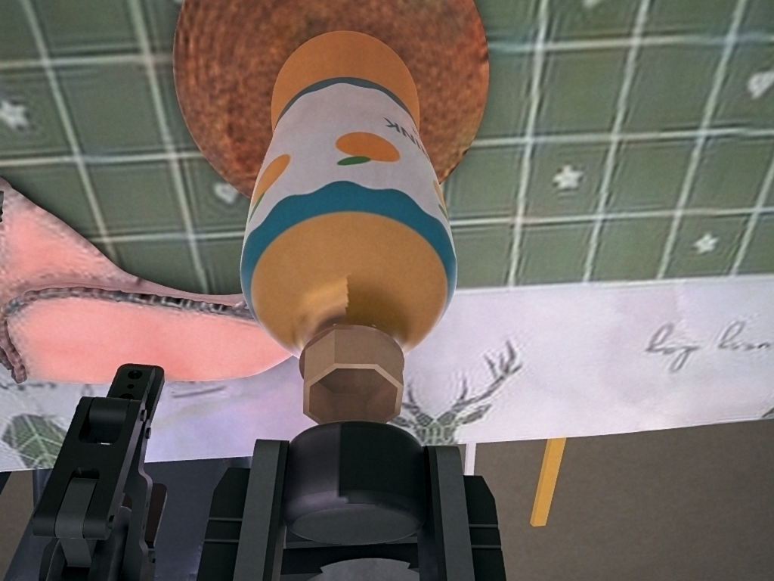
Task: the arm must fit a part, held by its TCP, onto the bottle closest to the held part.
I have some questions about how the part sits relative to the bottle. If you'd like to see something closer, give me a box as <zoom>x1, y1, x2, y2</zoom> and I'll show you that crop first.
<zoom>250, 300, 520, 570</zoom>
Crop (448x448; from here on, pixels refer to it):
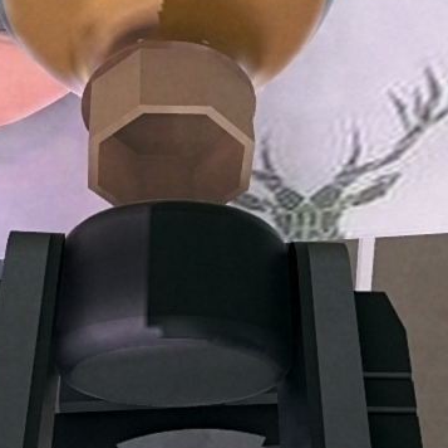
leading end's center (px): (175, 242)
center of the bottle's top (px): (169, 166)
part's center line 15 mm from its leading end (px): (173, 356)
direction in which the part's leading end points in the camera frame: [-0.01, -0.80, 0.61]
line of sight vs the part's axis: 67°
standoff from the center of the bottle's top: 11.0 mm
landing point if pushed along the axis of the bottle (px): (173, 179)
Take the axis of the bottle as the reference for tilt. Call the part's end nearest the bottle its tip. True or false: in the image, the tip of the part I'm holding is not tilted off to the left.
True
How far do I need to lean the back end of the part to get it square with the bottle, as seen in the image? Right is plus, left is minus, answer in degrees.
2°
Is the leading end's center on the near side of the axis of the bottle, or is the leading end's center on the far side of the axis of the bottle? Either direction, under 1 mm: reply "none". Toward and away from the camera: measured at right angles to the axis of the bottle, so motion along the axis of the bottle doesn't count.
far side
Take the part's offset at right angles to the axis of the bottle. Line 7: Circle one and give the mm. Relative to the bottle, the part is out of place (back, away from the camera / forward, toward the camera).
Back, away from the camera, 2.8 mm
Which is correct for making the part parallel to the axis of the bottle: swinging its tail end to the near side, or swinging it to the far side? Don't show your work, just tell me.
near side
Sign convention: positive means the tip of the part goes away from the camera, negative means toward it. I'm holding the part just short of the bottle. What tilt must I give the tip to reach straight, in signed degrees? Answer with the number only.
15
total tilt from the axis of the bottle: 16°
